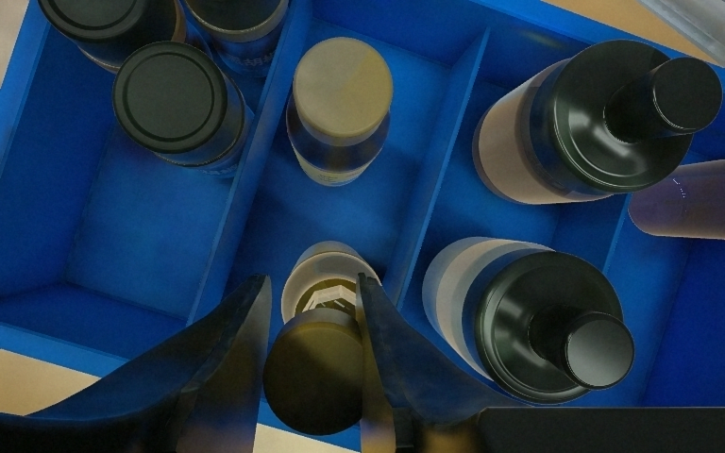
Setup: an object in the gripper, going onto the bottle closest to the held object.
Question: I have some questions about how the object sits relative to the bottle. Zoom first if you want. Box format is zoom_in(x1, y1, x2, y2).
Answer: zoom_in(240, 233, 460, 453)
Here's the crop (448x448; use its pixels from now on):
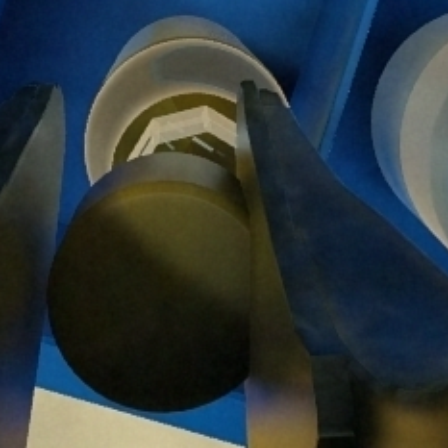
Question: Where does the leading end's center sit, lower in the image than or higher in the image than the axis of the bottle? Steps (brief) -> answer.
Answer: Leading end at (168, 253), bottle at (197, 198)
Gap along the axis ≈ 3.2 mm
Pushed straight on, it lands at (168, 247)
Its miss has a component of 48.2 px toward the bottom of the picture
Scale that way ≈ 7.41 px/mm
Offset = 48.2 / 7.41 = 6.5 mm
=> Lower
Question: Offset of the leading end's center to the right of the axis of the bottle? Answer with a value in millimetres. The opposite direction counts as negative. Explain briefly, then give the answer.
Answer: Leading end at (168, 253), bottle at (197, 198)
Gap along the axis ≈ 3.2 mm
Pushed straight on, it lands at (168, 247)
Its miss has a component of 29.1 px left
Scale that way ≈ 7.46 px/mm
Offset = 29.1 / 7.46 = 3.9 mm
=> -3.9
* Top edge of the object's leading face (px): (168, 151)
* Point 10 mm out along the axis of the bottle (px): (199, 215)
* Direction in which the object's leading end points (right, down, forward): [-0.05, -0.03, 1.00]
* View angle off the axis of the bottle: 12 degrees
